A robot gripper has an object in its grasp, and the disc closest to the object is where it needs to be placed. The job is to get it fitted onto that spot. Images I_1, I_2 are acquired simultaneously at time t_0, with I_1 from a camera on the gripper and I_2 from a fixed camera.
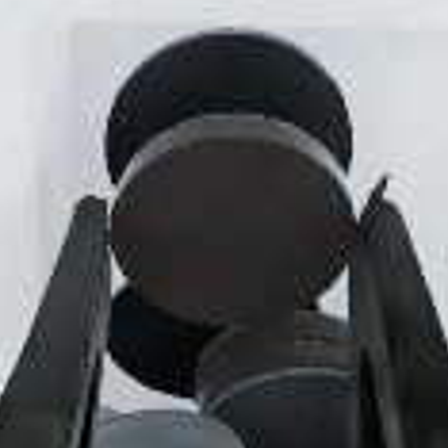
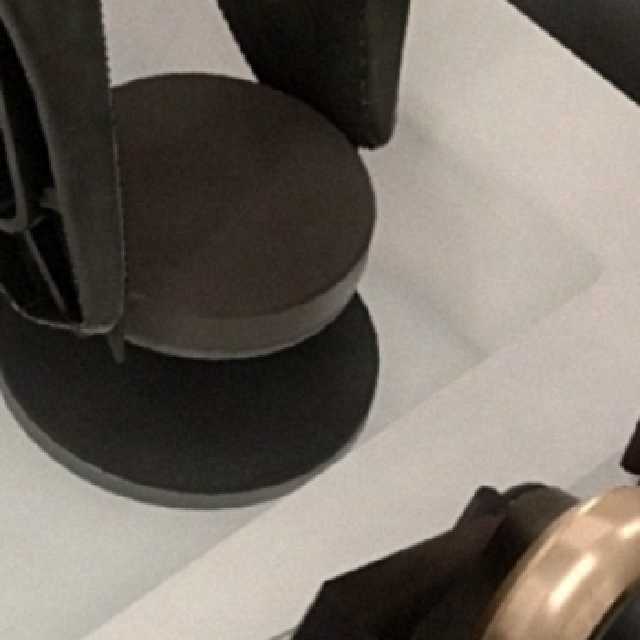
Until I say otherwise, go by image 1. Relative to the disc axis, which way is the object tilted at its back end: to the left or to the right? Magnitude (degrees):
Left, 1°

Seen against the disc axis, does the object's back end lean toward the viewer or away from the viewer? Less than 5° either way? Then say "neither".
neither

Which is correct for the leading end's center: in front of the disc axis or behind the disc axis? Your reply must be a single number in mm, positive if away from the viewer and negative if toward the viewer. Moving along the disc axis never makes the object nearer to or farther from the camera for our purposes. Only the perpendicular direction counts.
0.1
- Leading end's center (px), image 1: x=232, y=211
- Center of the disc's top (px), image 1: x=230, y=152
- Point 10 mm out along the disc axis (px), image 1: x=231, y=188
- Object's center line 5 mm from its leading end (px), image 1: x=232, y=231
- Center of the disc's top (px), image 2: x=185, y=337
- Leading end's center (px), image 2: x=200, y=236
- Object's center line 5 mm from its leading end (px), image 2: x=206, y=203
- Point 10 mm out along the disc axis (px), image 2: x=195, y=274
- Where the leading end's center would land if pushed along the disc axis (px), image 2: x=184, y=337
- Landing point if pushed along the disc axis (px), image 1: x=230, y=153
